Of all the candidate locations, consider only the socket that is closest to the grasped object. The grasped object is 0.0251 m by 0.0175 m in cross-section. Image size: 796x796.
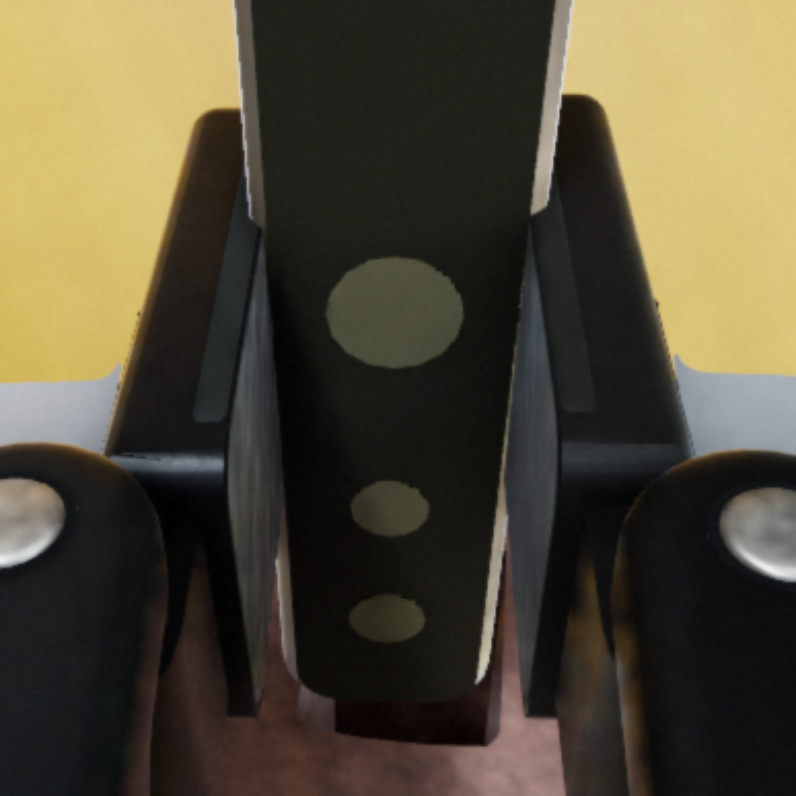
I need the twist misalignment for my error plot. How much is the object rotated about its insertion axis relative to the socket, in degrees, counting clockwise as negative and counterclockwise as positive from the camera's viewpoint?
5°
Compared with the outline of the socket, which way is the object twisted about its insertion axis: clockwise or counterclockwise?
It's twisted counterclockwise.
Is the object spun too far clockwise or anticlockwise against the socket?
anticlockwise
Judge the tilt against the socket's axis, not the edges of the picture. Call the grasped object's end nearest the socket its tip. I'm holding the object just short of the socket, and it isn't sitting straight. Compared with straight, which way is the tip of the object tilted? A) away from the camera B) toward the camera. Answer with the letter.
A
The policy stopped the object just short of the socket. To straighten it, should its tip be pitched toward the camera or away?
Its tip should be pitched toward the camera.
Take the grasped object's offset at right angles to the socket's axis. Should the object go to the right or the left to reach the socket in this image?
The right
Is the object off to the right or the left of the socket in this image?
The left
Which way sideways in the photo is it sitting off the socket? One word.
left
